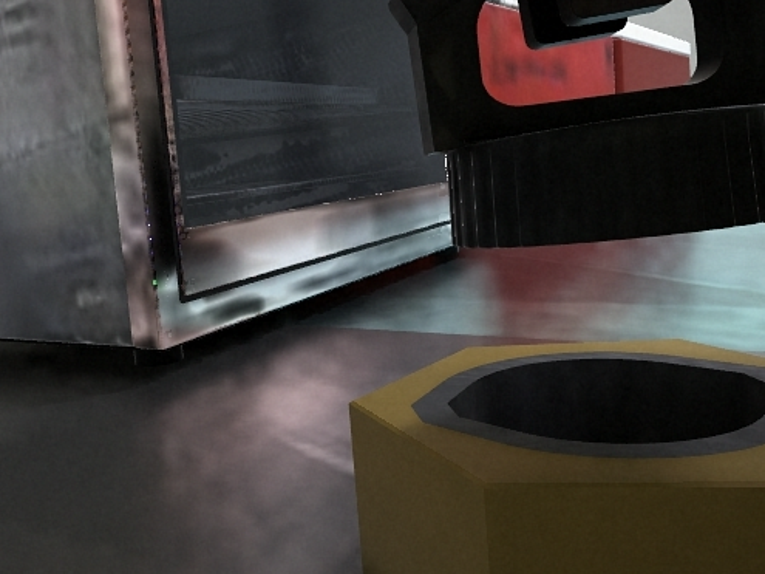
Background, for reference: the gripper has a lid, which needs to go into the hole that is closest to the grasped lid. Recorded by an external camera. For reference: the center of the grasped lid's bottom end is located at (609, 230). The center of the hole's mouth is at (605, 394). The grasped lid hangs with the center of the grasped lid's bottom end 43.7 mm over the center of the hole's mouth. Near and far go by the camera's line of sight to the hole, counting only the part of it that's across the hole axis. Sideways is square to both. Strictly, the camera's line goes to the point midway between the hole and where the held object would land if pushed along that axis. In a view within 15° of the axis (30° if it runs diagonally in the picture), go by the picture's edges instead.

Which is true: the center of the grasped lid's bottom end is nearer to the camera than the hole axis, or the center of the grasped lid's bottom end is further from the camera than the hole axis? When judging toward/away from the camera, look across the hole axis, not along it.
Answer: Nearer
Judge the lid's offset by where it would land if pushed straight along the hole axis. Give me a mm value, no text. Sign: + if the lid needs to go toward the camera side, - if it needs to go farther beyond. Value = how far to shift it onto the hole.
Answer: -20
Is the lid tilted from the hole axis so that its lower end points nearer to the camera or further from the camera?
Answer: Nearer
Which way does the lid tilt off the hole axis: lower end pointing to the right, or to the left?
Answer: Right
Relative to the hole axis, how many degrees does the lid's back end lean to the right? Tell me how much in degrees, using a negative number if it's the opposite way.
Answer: -3
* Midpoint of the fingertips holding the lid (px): (598, 25)
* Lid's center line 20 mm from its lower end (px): (600, 140)
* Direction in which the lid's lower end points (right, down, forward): [0.12, 0.99, 0.04]
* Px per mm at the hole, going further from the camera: 1.2
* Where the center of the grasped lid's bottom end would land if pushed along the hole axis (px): (619, 420)
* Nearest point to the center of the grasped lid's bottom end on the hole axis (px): (596, 222)
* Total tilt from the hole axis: 4°
